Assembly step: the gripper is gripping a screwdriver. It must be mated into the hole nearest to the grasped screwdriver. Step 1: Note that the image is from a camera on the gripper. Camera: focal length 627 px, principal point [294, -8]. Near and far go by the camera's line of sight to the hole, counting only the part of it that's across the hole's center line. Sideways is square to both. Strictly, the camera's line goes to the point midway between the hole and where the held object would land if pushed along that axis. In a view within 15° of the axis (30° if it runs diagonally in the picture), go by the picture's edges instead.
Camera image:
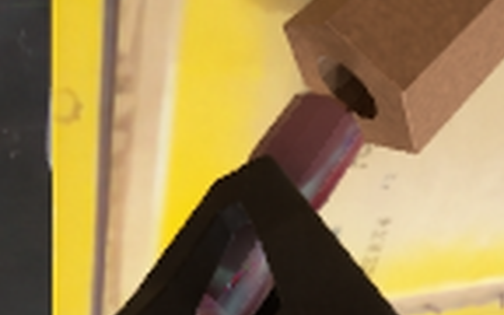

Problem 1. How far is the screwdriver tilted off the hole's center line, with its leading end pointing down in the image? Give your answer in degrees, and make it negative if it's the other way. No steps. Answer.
-9.0

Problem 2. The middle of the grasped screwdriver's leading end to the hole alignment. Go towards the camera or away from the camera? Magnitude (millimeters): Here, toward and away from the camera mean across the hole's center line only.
Can't tell exactly from this view: probably between 2.0 mm away and 13.0 mm away. I'd look again from closer, or from another side.

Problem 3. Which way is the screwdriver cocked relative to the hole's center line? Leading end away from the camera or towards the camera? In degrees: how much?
9.6 deg away

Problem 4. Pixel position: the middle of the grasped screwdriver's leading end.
[335, 111]

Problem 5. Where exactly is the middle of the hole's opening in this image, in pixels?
[346, 88]

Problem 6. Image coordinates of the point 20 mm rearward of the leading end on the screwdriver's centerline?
[291, 173]

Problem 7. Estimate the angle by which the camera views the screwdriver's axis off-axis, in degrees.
60.9

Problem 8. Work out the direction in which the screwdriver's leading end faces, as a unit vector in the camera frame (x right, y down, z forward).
[0.54, -0.61, 0.57]

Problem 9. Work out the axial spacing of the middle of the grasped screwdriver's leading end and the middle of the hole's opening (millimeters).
9.4

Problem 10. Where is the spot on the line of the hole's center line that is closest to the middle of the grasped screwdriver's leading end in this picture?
[322, 111]

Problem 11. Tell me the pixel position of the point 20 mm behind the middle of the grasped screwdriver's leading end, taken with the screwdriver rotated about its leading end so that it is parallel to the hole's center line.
[277, 167]

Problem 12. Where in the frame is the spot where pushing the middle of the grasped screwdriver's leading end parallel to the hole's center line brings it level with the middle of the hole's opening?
[360, 86]
